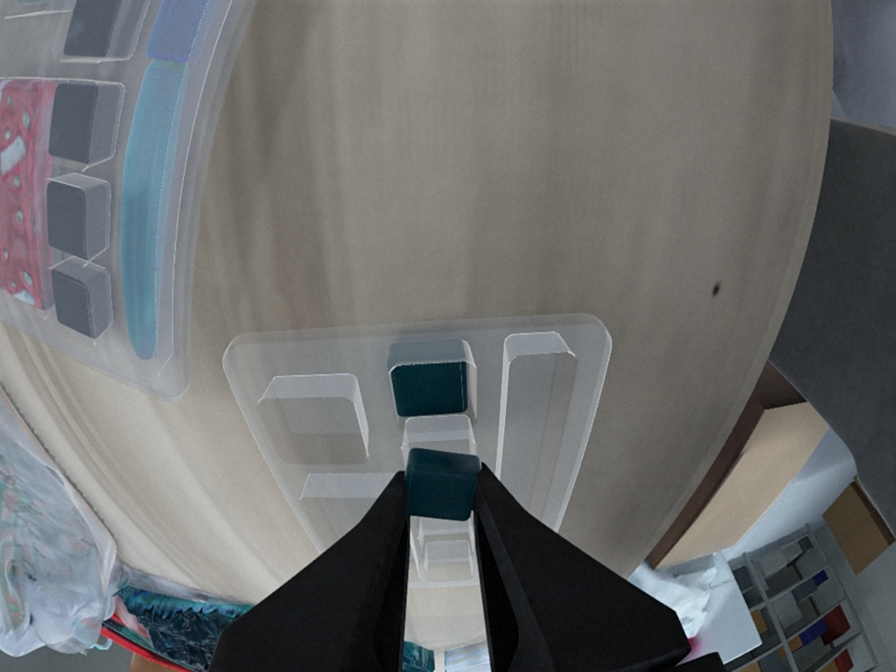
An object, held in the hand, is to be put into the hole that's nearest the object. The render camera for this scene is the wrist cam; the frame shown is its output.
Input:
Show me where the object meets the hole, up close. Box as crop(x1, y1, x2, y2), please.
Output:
crop(360, 390, 500, 530)
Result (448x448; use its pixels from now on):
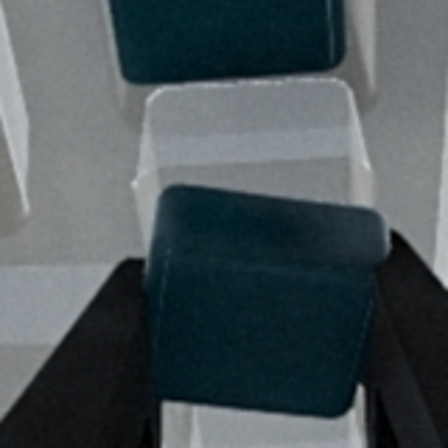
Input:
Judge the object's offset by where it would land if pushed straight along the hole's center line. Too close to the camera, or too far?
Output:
Too close.
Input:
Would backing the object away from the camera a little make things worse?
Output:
No
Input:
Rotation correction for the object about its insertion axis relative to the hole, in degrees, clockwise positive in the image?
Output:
-11
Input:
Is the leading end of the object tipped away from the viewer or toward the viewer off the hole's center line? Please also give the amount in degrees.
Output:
Away, 10 deg
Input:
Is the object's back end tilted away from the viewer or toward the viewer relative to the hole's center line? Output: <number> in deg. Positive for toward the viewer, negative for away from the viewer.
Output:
10
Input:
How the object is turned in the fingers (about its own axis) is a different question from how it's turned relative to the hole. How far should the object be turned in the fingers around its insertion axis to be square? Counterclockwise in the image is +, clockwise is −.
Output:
9°
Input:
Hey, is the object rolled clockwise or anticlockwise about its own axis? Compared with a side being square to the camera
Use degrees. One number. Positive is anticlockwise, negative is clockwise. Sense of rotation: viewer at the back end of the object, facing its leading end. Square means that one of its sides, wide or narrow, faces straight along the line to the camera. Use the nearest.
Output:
-7
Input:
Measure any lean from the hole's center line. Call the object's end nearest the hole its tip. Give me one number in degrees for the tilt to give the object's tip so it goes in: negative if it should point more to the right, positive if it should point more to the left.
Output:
+3°
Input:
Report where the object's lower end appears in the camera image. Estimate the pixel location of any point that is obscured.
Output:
(258, 269)
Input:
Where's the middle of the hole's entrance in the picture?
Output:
(257, 244)
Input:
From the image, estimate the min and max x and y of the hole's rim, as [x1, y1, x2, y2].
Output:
[128, 156, 375, 318]
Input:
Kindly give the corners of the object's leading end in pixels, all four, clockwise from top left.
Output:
(160, 170), (389, 198), (346, 354), (139, 329)
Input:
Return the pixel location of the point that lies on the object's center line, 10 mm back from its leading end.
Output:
(256, 346)
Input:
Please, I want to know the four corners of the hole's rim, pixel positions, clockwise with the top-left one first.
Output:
(128, 170), (375, 156), (371, 306), (154, 318)
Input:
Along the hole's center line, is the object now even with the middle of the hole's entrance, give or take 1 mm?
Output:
No
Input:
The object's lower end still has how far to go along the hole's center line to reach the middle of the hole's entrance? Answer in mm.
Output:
5.1 mm
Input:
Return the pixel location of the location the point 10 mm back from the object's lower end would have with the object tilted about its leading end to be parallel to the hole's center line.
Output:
(263, 358)
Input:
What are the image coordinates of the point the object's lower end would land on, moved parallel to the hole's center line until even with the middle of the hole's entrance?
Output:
(256, 226)
